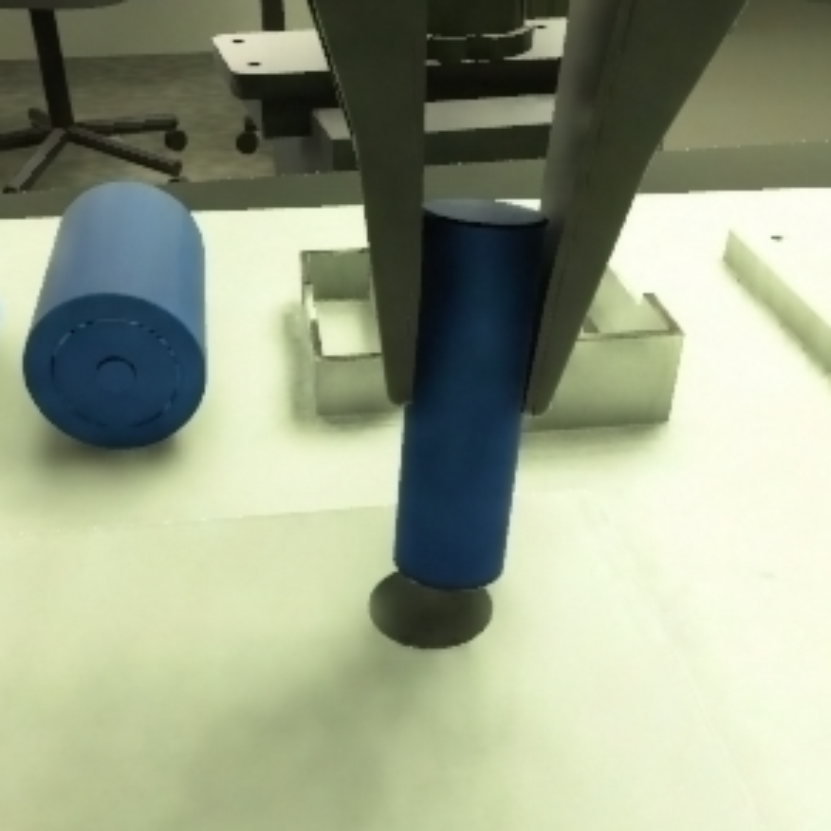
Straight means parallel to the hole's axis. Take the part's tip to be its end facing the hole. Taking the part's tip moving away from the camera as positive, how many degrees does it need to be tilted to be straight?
10°
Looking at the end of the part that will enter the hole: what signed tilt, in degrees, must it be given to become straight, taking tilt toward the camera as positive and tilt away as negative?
-10°
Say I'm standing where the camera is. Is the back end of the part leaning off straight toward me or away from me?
Away
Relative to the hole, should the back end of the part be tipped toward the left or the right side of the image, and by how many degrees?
Toward the left side, 3 degrees
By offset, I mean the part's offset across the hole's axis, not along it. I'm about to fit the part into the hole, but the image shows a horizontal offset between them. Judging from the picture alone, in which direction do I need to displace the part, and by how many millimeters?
Left, 2.3 mm.
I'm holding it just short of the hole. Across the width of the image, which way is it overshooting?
To the right.
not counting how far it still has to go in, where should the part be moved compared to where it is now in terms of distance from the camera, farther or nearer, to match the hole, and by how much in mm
nearer, 4.0 mm
